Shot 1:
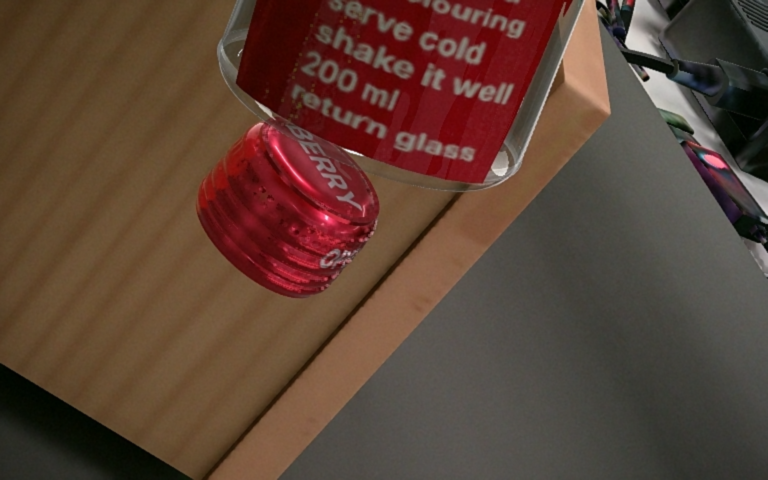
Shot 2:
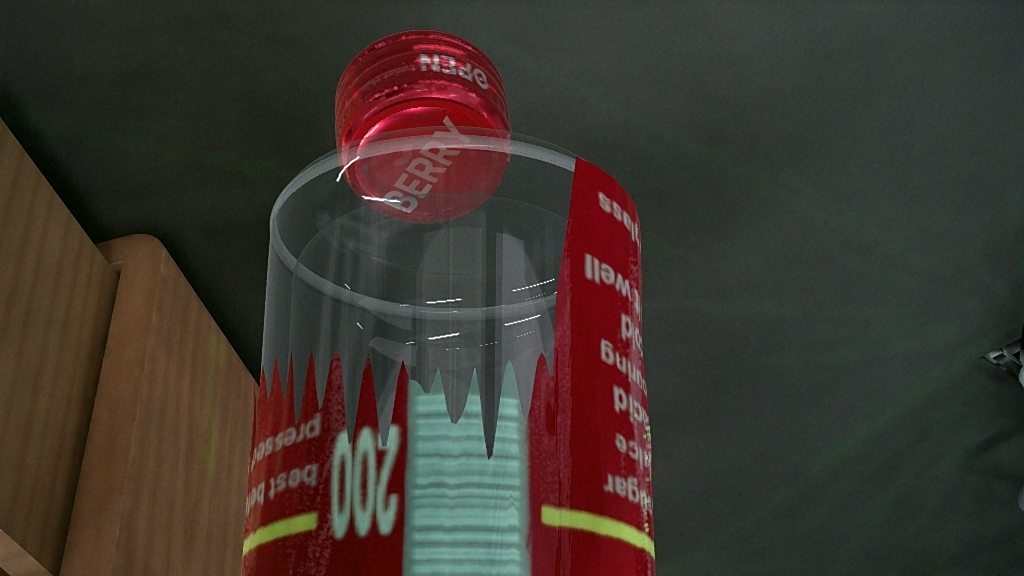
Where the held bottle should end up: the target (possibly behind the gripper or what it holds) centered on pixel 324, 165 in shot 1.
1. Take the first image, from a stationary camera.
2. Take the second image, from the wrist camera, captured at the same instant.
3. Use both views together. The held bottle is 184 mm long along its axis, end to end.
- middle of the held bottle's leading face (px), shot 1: (361, 126)
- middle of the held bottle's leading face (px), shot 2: (455, 213)
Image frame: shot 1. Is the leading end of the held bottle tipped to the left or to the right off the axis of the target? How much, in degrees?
18° right
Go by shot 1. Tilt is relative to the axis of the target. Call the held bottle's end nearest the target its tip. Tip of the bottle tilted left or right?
Right
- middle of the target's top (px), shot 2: (427, 168)
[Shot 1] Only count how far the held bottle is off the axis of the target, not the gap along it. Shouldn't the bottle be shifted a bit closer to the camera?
No
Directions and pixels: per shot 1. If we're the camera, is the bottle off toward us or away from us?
toward us
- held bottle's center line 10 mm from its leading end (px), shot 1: (382, 72)
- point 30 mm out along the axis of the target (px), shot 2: (438, 307)
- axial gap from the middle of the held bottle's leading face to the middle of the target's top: 11 mm
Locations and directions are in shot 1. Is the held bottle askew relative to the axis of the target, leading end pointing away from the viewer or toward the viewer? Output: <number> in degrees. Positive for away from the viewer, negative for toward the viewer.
-4
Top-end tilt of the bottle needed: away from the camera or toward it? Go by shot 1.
The top end needs tilting 4° toward the camera.
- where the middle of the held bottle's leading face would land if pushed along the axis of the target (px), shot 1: (320, 173)
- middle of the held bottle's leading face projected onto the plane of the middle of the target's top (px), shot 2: (450, 165)
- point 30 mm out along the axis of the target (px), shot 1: (434, 38)
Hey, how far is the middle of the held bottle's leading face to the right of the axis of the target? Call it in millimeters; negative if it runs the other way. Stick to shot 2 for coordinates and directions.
4
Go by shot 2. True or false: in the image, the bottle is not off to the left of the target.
True
